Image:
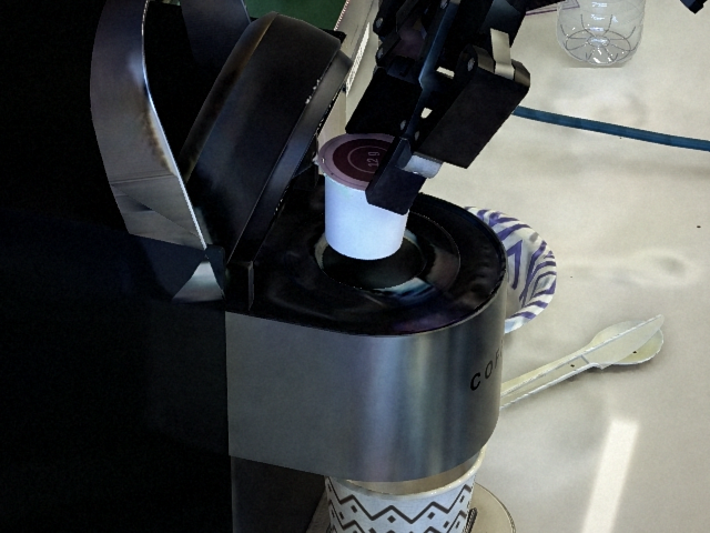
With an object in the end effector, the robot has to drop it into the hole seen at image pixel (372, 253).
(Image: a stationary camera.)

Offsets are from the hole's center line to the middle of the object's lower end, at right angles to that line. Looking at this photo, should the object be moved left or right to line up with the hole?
It should be moved right.
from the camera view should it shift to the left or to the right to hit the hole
to the right
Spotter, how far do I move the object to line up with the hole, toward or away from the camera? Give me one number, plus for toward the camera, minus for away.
-1.5 mm
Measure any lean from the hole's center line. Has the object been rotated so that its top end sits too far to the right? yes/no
yes
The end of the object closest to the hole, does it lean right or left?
It leans left.
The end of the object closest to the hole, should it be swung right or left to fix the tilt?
It should be swung right.
